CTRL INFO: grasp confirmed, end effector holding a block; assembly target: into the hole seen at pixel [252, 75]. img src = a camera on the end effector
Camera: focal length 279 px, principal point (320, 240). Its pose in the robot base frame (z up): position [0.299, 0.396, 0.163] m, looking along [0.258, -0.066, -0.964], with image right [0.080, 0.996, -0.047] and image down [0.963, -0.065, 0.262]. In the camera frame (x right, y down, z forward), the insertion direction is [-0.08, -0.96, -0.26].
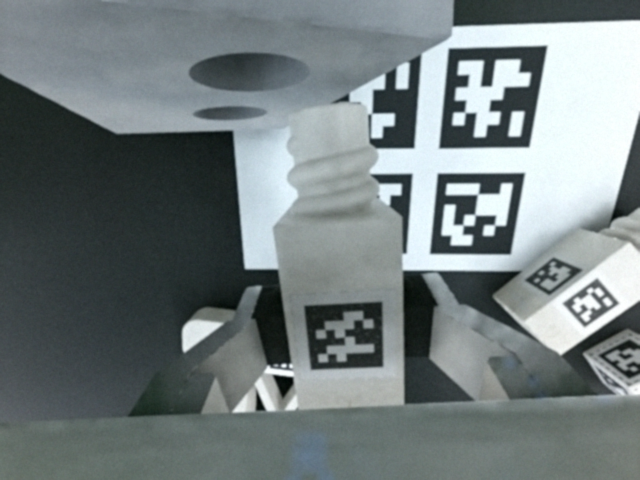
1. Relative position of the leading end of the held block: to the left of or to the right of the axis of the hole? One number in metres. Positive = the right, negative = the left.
0.0172
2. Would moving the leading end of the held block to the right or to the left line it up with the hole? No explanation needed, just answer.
Left
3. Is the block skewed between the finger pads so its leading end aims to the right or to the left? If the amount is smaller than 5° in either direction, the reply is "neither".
neither
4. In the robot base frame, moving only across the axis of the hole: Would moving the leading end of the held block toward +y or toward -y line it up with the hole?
-y
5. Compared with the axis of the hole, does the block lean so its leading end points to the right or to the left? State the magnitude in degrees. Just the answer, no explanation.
Left, 1°
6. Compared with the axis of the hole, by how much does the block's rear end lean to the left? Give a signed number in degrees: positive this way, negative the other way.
-1
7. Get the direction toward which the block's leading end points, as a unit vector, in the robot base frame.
[-1.00, -0.01, 0.02]
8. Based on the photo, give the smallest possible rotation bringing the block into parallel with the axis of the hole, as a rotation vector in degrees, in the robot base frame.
[0, -1, -1]
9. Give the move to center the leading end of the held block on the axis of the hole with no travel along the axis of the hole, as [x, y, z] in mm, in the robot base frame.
[0.0, -16.6, 6.7]
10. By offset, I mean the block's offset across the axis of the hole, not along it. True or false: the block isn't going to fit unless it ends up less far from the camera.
True
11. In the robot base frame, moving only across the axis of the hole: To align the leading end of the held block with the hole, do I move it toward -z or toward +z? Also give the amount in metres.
+z, 0.0067 m
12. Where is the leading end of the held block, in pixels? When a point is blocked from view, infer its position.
(327, 111)
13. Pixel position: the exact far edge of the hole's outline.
(260, 91)
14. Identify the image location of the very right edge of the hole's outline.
(310, 72)
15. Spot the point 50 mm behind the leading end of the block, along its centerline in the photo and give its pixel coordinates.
(341, 289)
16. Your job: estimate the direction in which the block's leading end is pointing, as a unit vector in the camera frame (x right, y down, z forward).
[-0.09, -0.96, -0.27]
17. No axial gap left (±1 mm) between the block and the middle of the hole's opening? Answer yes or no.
No
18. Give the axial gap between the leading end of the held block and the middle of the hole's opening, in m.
0.0077 m
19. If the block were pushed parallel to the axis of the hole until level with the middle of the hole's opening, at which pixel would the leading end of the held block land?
(325, 77)
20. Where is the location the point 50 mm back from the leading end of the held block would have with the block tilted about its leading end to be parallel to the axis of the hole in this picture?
(339, 291)
